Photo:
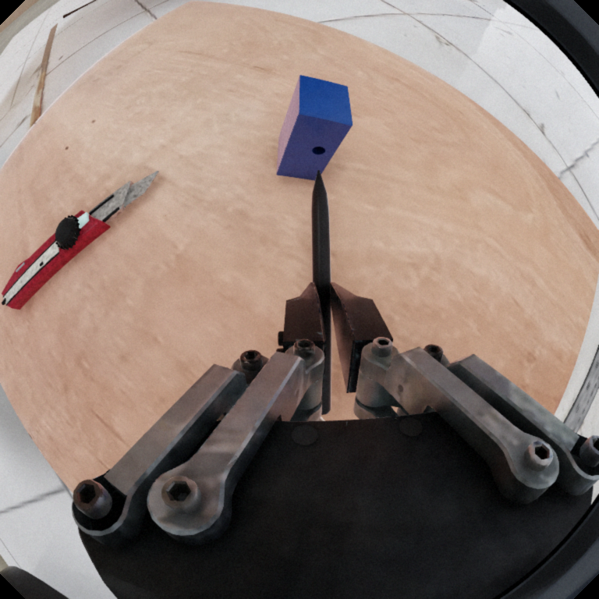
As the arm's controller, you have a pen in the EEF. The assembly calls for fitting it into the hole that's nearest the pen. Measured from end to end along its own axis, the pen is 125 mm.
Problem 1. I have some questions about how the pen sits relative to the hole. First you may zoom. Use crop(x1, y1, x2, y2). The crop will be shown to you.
crop(270, 100, 380, 210)
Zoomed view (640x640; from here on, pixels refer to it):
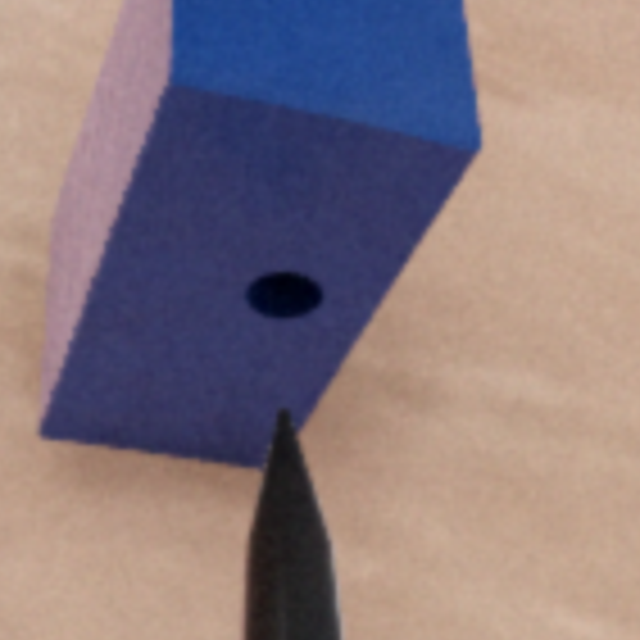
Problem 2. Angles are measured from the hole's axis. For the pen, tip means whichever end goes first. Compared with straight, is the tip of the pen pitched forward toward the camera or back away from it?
The tip is pitched forward toward the camera.
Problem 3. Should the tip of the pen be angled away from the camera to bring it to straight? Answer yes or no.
yes
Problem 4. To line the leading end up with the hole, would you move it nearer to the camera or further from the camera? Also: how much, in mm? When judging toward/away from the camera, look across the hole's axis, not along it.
Further, 1.8 mm
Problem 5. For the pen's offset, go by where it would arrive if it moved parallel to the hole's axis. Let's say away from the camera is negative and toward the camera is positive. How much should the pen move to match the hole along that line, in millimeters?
-1.8 mm
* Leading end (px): (284, 410)
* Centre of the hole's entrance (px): (284, 295)
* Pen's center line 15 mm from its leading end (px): (289, 558)
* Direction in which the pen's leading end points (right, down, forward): [-0.01, -1.00, 0.03]
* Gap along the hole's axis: 15.2 mm
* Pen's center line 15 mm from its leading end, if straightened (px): (286, 549)
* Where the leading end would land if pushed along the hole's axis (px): (281, 284)
